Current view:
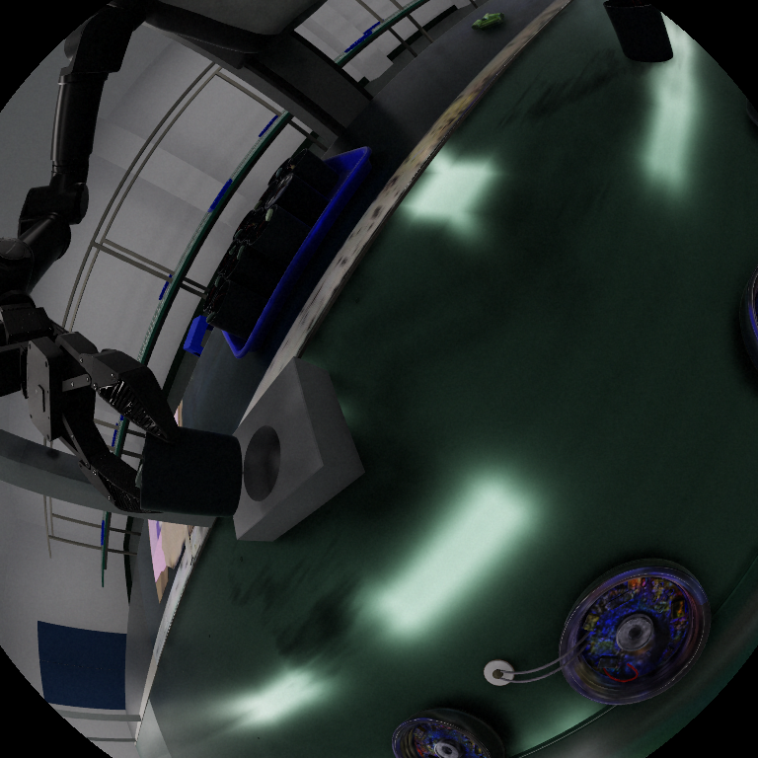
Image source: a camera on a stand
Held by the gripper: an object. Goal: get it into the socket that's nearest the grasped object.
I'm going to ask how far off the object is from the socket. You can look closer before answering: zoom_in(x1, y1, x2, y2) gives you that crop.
zoom_in(80, 360, 340, 620)
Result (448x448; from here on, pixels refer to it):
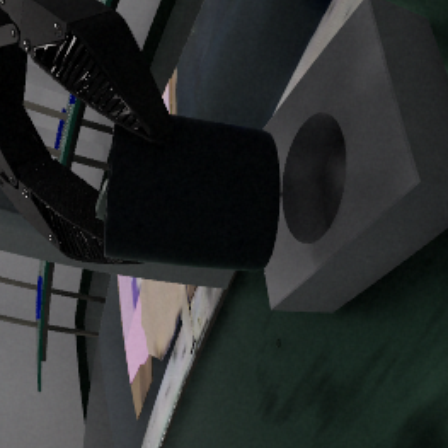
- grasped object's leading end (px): (262, 200)
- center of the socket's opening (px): (310, 177)
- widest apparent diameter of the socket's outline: 133 px
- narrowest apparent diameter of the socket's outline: 62 px
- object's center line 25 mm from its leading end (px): (207, 194)
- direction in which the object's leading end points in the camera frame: [0.75, 0.21, 0.62]
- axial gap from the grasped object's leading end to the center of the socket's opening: 26.0 mm
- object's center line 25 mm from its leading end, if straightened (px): (209, 190)
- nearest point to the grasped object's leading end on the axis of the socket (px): (261, 167)
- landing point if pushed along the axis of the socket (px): (312, 209)

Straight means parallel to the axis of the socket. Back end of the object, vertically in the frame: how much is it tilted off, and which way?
4°, down

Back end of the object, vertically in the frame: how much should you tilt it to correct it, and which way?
4°, up

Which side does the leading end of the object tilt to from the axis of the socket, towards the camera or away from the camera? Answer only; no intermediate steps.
towards

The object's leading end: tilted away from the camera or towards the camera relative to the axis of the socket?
towards

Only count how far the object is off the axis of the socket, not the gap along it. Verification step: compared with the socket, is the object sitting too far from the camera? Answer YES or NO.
NO
